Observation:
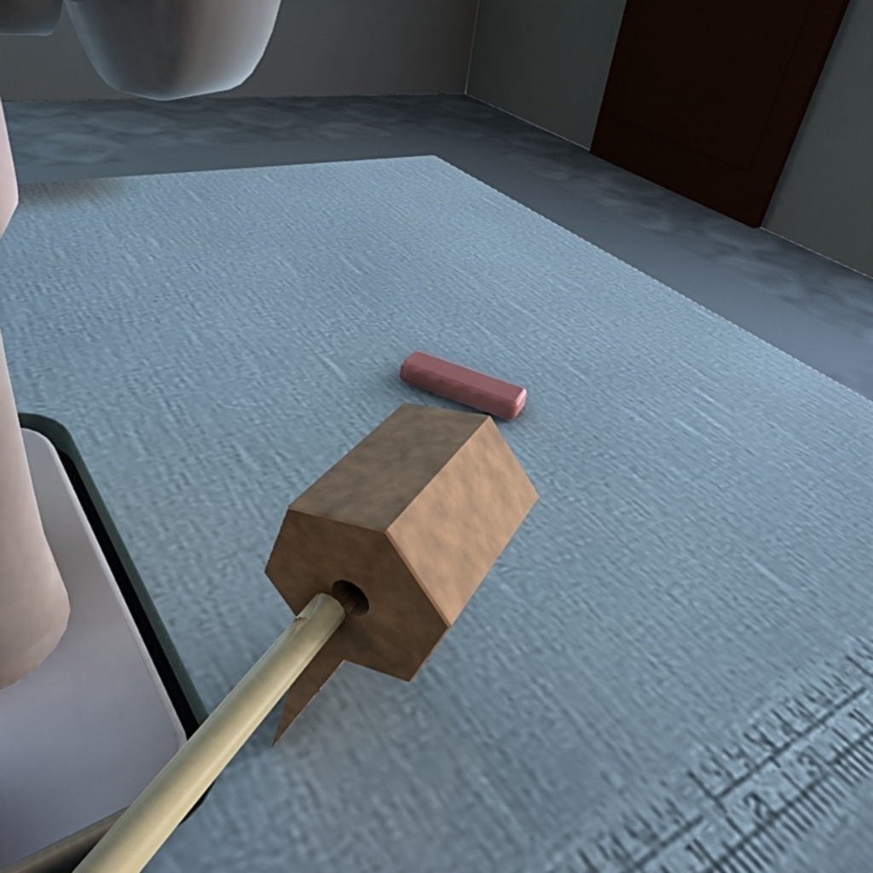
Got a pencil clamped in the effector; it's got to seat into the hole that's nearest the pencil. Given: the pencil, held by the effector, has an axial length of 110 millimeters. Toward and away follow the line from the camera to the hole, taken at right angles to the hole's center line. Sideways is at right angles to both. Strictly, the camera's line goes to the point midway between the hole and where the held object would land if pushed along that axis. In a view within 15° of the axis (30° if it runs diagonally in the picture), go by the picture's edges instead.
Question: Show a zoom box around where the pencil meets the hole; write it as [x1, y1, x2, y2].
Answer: [220, 550, 410, 740]
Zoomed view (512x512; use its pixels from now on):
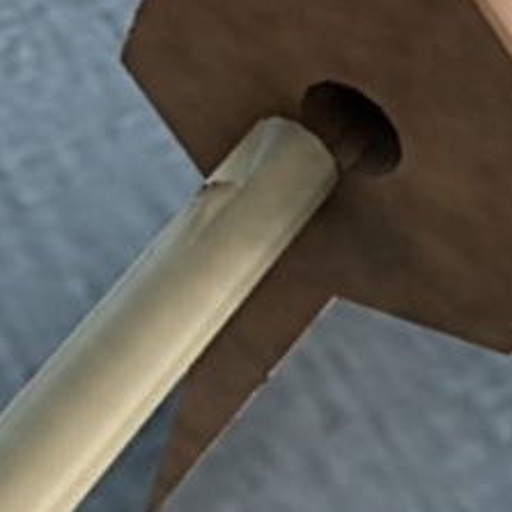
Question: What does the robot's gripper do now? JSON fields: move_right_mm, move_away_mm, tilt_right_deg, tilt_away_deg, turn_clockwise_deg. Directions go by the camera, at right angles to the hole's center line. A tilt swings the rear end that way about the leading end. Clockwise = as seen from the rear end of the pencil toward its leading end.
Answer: {"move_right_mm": 1.8, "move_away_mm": -6.5, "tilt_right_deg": -1, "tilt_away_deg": -1, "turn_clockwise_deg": 0}
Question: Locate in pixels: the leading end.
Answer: [295, 155]
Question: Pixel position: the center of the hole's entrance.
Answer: [350, 129]
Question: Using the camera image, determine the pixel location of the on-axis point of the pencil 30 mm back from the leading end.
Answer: [36, 463]
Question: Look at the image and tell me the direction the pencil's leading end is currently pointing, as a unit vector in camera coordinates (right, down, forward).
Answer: [0.46, -0.50, 0.74]
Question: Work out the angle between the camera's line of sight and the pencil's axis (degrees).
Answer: 57.0°
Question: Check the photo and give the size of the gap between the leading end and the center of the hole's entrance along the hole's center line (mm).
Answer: 0 mm
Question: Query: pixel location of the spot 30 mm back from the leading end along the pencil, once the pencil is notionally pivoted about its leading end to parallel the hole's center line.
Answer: [31, 454]
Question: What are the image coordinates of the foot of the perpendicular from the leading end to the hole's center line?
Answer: [347, 133]
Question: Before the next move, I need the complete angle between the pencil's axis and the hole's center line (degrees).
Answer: 1.5°
